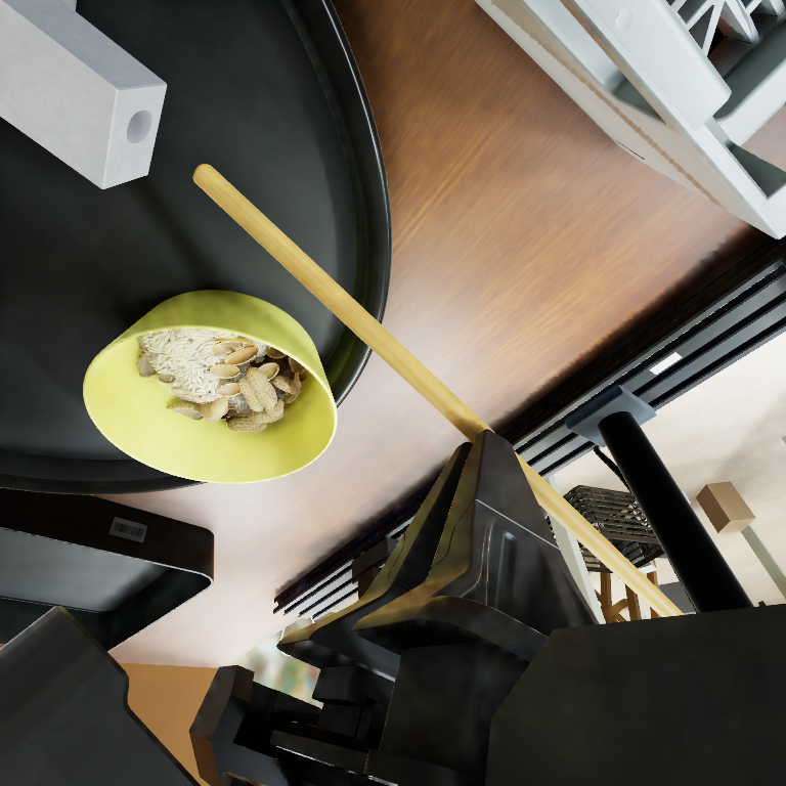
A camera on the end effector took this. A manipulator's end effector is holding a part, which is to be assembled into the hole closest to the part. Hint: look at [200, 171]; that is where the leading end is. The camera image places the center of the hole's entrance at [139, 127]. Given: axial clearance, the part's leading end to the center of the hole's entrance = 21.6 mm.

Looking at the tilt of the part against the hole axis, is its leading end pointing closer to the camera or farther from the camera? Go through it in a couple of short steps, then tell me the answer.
If it were straight, the part would be seen about 67° from end-on
It's seen about 60° from end-on
Its tail end leans 67 - 60 = 7° closer to the camera, so its leading end points farther from the camera
Answer: Farther
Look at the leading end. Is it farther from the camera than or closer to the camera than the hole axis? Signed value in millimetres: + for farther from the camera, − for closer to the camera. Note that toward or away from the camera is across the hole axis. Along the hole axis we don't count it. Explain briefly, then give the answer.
Leading end at [200, 171], hole at [139, 127]
Gap along the axis ≈ 21.6 mm
Pushed straight in, it lands at [137, 123]
Its miss has a component of 3.6 px closer to the camera
Scale that way ≈ 2.07 px/mm
Offset = 3.6 / 2.07 = 1.7 mm
Answer: -1.7
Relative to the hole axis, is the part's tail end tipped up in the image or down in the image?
Down
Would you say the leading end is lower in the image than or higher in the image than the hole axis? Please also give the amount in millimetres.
0.4 mm higher
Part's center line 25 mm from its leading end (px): [260, 227]
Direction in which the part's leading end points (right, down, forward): [-0.73, -0.68, -0.06]
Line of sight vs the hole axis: 61 deg
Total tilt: 10 deg
